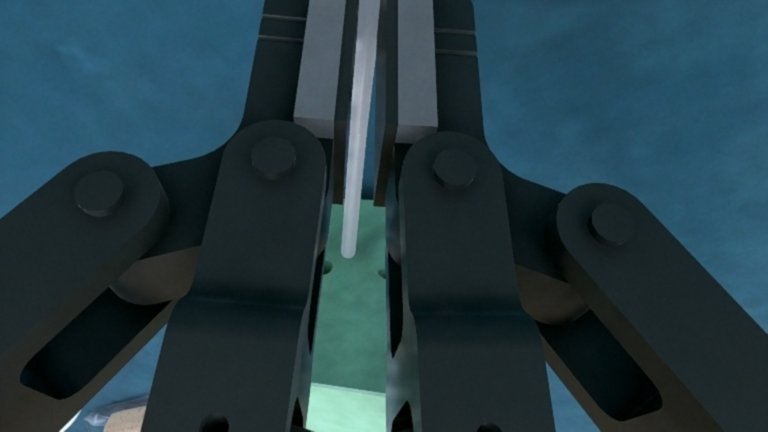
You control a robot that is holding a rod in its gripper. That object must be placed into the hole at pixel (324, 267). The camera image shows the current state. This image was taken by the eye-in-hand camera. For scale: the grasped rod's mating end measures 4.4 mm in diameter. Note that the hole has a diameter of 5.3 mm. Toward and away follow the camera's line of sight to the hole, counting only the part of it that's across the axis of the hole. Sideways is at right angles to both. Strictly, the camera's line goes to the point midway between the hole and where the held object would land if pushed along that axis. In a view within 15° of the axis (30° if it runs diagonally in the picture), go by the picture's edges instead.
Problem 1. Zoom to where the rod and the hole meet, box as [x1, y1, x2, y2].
[280, 170, 410, 300]
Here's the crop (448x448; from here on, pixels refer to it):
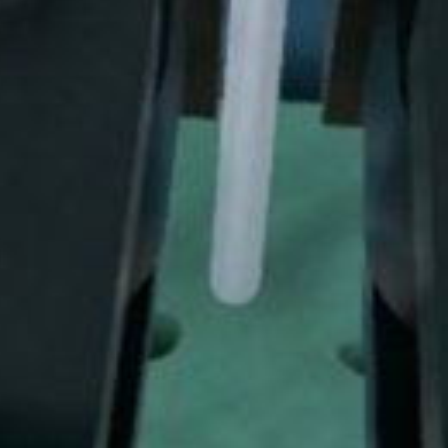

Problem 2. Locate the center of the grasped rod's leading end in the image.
x=234, y=285

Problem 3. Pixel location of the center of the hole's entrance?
x=152, y=336

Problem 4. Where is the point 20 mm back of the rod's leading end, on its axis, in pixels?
x=244, y=168

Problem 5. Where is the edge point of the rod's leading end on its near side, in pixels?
x=242, y=306

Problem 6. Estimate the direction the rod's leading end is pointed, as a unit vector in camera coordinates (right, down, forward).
[-0.09, 0.53, 0.84]

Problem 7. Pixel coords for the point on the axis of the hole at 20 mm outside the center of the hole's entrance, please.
x=92, y=199

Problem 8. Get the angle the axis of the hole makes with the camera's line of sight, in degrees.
38

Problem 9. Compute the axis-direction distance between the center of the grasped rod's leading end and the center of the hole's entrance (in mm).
3.7

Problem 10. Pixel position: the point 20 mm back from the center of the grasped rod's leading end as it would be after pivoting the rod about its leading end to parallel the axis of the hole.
x=180, y=142

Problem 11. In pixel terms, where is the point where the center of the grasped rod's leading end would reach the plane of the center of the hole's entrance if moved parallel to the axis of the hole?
x=243, y=309

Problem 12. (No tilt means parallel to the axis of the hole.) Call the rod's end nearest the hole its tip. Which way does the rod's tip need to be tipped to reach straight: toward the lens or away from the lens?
Toward the lens, by 13°.

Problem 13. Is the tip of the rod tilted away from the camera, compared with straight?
Yes
